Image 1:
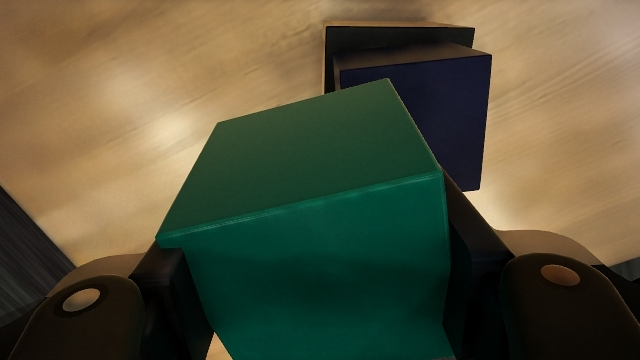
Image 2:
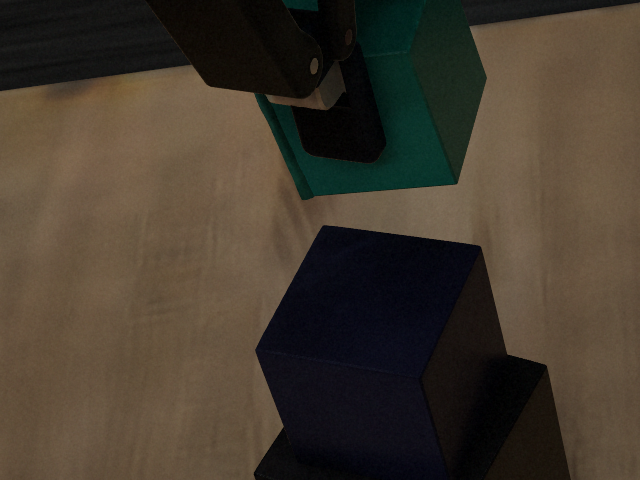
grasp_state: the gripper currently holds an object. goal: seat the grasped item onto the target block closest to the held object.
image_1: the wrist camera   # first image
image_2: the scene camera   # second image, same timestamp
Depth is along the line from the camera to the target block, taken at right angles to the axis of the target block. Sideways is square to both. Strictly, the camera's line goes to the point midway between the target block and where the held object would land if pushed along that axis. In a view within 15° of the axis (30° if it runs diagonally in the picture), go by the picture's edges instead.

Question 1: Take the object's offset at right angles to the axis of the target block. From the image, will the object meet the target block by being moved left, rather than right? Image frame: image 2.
Yes
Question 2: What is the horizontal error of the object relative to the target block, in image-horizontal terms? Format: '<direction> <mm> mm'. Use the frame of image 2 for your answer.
right 19 mm
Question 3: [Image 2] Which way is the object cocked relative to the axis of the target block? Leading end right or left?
right
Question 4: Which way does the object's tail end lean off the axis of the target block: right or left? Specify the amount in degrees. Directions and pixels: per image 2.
5° left
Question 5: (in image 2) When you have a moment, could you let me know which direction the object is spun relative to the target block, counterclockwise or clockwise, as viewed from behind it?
Counterclockwise
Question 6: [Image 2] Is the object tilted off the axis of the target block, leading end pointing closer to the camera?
yes
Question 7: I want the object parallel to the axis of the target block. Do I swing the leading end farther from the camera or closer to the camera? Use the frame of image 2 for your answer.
farther
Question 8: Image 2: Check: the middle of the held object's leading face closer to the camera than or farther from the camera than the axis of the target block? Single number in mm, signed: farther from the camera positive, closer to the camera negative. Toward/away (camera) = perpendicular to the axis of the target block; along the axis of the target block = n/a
27
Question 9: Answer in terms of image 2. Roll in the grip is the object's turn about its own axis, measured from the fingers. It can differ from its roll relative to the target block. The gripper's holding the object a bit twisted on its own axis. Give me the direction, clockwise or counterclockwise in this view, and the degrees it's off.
Counterclockwise, 11°
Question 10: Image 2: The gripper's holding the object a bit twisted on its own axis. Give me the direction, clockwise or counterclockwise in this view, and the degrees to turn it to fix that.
Clockwise, 11°
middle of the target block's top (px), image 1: (415,135)
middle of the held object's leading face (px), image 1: (324,175)
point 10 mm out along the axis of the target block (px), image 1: (422,145)
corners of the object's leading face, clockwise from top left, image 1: (215,122), (391,75), (415,220), (272,250)
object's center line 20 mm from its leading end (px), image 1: (326,220)
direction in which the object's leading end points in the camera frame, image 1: [-0.02, -0.53, 0.85]
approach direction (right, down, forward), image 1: [-0.02, -0.43, 0.90]
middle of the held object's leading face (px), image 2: (394,138)
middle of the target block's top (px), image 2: (368,296)
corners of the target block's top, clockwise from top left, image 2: (321,222), (483,243), (420,378), (252,350)
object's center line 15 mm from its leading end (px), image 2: (378,96)
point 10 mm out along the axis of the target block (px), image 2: (360,271)
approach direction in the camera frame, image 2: [0.23, 0.70, 0.68]
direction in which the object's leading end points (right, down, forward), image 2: [0.32, 0.72, 0.62]
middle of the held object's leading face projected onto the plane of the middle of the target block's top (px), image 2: (414,214)
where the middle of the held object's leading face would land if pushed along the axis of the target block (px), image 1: (321,140)
